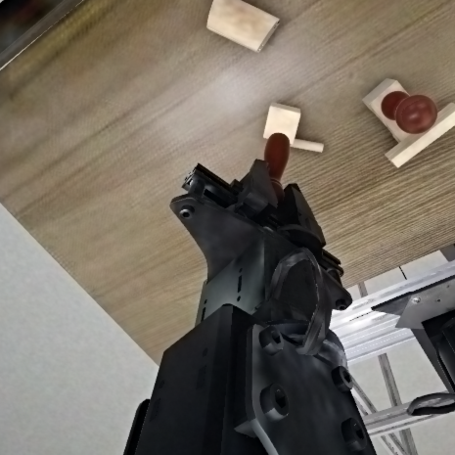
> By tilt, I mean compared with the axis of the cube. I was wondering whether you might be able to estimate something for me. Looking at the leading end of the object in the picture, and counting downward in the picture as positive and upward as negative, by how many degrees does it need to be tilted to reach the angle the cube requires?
+15°
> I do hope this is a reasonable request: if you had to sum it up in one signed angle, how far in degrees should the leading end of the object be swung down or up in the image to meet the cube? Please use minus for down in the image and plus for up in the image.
-15°
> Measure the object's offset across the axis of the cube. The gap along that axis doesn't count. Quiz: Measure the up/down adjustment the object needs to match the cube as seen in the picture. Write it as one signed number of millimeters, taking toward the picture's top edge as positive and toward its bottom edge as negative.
+4.3 mm
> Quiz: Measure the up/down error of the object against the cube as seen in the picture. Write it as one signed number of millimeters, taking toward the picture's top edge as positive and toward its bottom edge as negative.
-4.3 mm
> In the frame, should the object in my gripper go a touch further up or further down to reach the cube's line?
up
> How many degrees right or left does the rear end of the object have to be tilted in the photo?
2° right.
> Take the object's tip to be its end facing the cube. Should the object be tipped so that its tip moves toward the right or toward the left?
Its tip should move toward the left.
